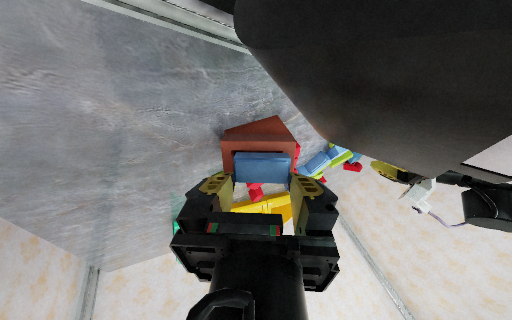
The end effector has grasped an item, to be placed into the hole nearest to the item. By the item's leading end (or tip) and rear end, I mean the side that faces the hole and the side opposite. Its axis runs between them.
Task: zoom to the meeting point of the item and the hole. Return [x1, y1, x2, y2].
[200, 110, 330, 240]
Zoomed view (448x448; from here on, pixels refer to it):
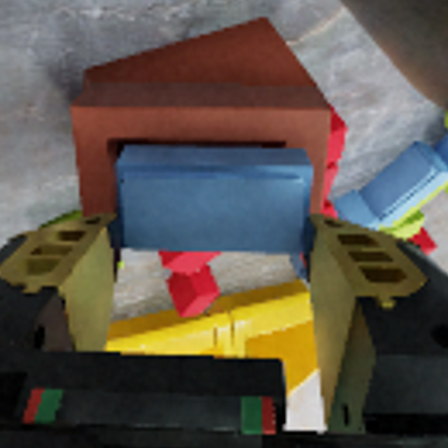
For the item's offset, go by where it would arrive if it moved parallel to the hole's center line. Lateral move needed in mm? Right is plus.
-6.9 mm
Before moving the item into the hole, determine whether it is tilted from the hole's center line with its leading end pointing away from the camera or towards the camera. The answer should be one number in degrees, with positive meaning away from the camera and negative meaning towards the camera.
4
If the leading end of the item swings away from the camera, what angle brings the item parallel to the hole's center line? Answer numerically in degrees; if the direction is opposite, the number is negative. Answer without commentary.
-4
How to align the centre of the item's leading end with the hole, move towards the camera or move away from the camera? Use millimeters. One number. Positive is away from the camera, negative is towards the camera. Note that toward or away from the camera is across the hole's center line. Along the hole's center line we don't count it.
-0.2
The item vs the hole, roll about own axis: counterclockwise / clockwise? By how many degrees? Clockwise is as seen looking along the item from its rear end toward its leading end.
0°
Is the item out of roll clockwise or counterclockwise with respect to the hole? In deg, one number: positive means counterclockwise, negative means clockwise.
0
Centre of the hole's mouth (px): (195, 180)
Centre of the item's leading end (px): (213, 188)
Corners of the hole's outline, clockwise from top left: (107, 138), (285, 140), (280, 219), (113, 216)
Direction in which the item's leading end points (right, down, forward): [0.06, -0.35, 0.94]
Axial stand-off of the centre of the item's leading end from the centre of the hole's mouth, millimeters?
Hard to tell at this size: roughly 2 to 23 mm. A closer look would help.
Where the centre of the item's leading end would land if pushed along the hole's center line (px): (214, 182)
